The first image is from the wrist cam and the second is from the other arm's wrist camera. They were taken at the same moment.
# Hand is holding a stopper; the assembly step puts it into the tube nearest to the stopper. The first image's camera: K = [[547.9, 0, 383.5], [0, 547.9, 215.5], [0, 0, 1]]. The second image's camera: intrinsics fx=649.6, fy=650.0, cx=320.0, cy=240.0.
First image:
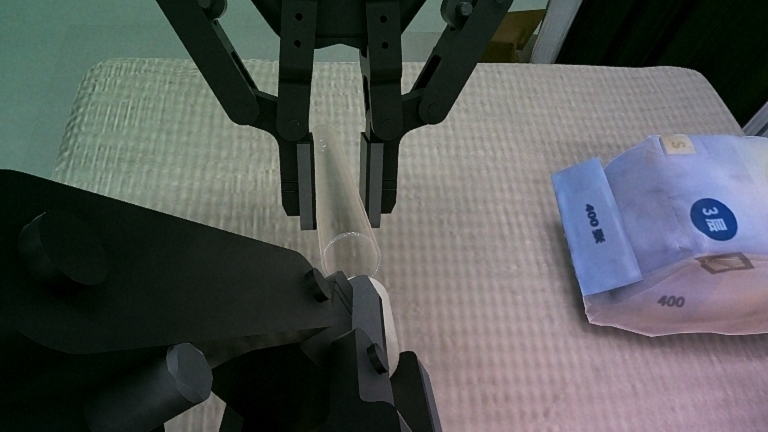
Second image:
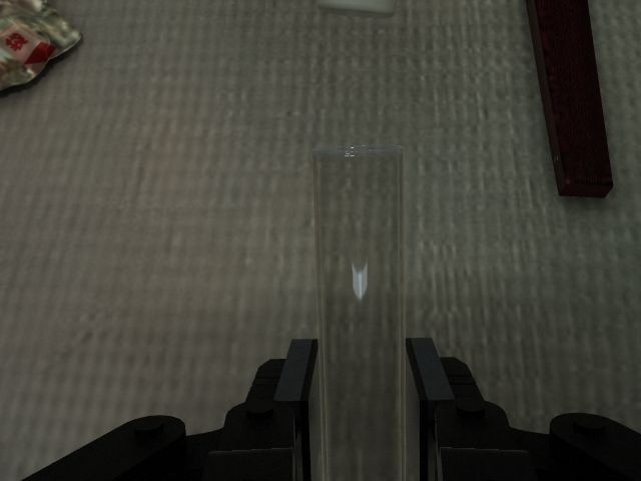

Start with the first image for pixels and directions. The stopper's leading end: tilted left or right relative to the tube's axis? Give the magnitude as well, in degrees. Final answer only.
Right, 7 degrees
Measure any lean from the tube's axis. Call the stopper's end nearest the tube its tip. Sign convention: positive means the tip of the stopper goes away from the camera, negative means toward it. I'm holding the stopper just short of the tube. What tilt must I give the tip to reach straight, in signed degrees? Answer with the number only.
-4
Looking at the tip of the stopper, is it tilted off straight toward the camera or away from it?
Away
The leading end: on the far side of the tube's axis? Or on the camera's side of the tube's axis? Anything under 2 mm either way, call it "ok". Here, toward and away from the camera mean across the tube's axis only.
ok
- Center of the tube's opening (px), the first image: (351, 261)
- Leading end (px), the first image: (360, 300)
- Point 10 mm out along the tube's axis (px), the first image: (354, 274)
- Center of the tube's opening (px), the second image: (357, 147)
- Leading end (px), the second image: (355, 14)
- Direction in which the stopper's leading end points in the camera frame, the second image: [-0.10, 0.96, 0.25]
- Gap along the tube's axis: 27.5 mm
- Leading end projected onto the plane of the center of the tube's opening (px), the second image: (357, 147)
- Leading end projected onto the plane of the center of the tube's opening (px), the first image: (351, 260)
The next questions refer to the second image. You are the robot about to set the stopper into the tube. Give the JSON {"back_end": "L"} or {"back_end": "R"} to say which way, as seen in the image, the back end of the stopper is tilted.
{"back_end": "R"}
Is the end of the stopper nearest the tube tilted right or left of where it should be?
left
